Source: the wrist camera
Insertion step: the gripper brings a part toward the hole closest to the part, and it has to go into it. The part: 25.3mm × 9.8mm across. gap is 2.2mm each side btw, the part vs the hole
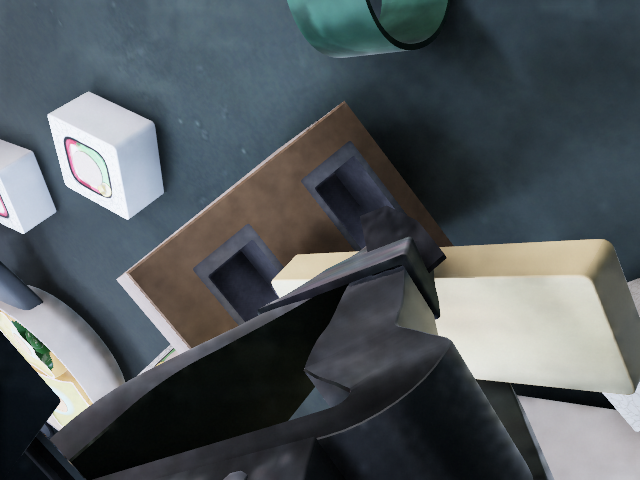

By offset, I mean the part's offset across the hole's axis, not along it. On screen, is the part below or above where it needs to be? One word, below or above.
below
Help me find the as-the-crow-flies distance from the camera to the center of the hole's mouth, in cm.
17.5 cm
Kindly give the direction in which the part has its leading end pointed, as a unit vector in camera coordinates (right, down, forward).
[-0.70, 0.05, 0.72]
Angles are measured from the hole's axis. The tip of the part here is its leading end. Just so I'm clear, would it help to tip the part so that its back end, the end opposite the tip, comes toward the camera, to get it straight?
Yes
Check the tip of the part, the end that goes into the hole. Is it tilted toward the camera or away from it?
Toward the camera
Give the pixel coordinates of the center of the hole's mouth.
[268, 304]
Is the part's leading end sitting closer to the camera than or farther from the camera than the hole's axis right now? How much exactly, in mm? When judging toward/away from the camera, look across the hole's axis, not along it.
Farther, 7.1 mm
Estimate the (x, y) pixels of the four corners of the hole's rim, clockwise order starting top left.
[207, 276], [252, 239], [327, 332], [285, 370]
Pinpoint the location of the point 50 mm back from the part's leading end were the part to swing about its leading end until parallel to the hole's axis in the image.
[397, 308]
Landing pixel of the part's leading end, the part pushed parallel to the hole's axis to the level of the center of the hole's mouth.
[296, 309]
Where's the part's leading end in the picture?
[306, 309]
